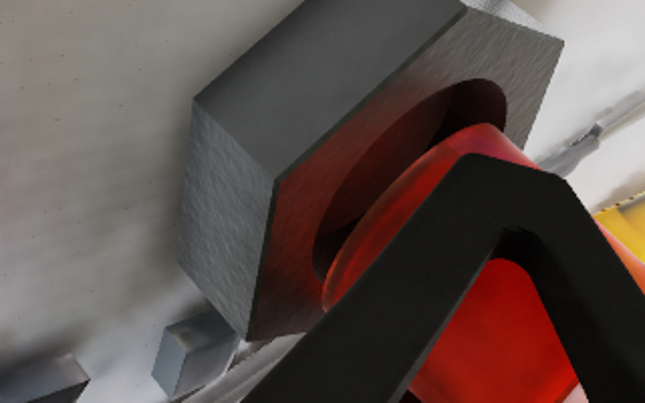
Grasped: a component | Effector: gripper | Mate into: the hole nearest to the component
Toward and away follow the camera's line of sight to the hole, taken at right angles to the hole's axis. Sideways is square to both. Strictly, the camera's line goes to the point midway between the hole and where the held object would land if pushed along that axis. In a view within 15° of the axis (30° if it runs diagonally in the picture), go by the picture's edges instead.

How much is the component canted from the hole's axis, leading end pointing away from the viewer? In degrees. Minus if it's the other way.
-5.1

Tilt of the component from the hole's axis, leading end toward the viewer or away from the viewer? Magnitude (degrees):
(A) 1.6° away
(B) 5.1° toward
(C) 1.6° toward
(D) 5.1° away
B

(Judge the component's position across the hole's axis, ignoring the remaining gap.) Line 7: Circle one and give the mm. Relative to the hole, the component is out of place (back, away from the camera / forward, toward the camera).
Back, away from the camera, 4.0 mm

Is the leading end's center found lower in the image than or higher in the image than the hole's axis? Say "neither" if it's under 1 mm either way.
Lower

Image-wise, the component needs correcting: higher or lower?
Higher

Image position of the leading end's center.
x=414, y=221

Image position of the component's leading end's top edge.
x=497, y=129

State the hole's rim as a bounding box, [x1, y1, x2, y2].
[312, 78, 507, 288]

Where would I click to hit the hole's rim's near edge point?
x=371, y=145

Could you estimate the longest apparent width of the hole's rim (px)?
266

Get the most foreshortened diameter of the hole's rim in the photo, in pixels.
108

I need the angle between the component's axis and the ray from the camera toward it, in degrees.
72.5

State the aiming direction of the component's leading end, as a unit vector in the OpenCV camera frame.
[-0.68, -0.60, 0.41]

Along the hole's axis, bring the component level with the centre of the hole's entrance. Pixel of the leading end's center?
x=405, y=213

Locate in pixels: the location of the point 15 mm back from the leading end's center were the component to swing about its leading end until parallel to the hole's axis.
x=488, y=291
